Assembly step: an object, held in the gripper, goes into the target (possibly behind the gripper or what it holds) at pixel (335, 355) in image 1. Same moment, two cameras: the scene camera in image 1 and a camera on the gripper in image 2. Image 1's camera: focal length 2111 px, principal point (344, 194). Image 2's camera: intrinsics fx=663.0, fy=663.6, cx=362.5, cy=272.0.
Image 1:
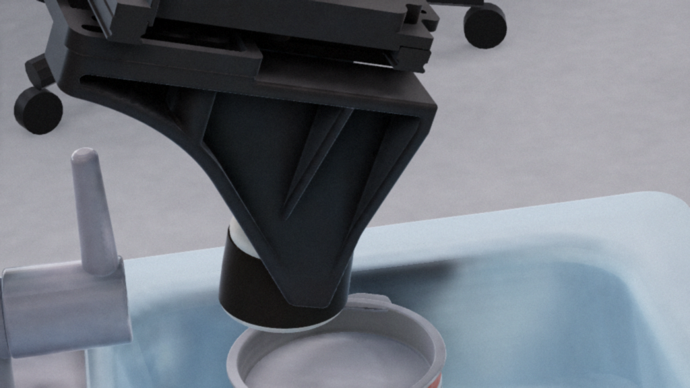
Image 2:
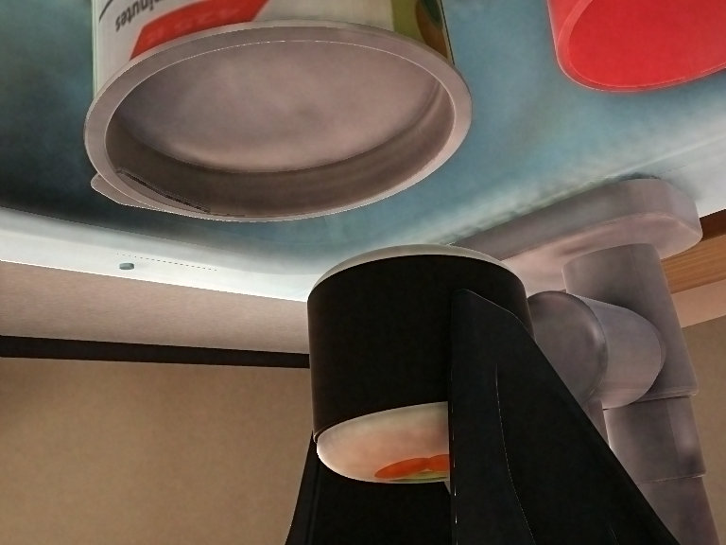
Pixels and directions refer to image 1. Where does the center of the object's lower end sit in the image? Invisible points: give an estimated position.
(281, 309)

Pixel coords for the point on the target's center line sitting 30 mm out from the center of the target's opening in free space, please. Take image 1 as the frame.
(328, 269)

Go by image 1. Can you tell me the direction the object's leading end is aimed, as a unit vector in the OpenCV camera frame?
[-0.11, 0.85, 0.52]

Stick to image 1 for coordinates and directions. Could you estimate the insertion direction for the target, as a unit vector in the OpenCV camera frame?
[0.07, 0.88, 0.46]

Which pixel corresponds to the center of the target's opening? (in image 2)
(286, 148)

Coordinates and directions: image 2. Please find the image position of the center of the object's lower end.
(415, 278)

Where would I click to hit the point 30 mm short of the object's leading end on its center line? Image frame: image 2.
(439, 452)

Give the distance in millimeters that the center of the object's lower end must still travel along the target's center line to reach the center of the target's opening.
25.7 mm

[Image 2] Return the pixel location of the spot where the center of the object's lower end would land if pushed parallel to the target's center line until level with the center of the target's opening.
(393, 145)

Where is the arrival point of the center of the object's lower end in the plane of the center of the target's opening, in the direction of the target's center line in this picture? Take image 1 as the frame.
(288, 383)

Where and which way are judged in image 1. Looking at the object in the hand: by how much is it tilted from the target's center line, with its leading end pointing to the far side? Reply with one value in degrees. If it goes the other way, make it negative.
4.3

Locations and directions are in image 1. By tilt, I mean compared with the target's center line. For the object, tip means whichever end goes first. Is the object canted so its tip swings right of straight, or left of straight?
Left

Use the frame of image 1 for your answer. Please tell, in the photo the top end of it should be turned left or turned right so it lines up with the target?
left

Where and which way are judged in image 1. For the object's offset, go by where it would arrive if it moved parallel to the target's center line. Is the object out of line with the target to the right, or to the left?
left

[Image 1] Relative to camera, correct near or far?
Far

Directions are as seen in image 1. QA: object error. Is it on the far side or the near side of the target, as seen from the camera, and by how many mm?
Near side, 13.0 mm

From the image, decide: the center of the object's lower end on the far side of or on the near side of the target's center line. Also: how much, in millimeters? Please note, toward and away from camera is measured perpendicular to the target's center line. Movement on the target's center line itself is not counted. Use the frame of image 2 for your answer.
far side, 4.7 mm
